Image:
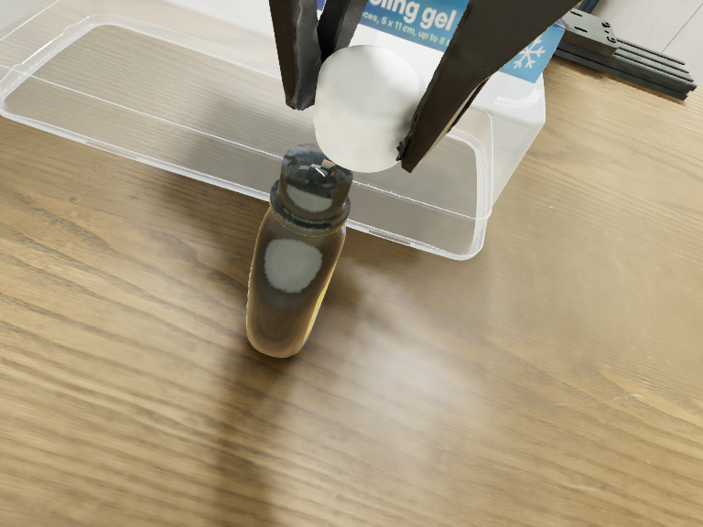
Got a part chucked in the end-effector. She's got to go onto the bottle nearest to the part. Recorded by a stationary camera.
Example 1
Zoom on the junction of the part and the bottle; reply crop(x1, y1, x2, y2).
crop(240, 50, 450, 260)
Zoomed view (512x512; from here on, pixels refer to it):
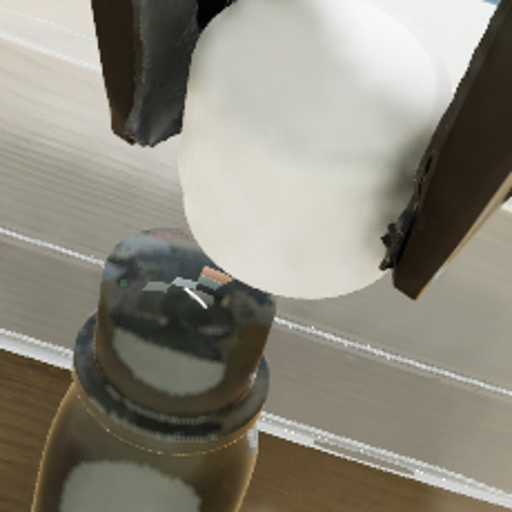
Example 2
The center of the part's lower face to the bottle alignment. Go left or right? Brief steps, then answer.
Lower end at (298, 208), bottle at (191, 287)
Gap along the axis ≈ 15.8 mm
Pushed straight on, it lands at (269, 300)
Its miss has a component of 79.1 px right
Scale that way ≈ 7.32 px/mm
Offset = 79.1 / 7.32 = 10.8 mm
Final answer: left
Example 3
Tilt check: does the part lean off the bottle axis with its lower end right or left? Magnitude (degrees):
right, 5°
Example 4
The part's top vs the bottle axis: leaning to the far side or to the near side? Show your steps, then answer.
If it were straight, the part would be seen about 53° from end-on
It's seen about 44° from end-on
Its top leans 53 - 44 = 9° to the near side, so its lower end points to the far side
Final answer: near side
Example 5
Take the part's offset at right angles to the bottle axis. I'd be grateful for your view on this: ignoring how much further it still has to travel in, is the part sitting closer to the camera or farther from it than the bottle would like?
farther
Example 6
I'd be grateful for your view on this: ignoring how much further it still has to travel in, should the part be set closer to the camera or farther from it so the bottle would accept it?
closer
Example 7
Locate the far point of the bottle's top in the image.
(208, 231)
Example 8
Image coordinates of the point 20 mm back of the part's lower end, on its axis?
(323, 77)
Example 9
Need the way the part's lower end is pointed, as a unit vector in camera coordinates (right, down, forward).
[-0.12, 0.45, 0.88]
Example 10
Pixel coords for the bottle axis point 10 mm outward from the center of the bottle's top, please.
(204, 229)
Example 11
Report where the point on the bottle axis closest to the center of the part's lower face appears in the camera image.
(212, 193)
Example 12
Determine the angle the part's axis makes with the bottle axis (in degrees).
10°
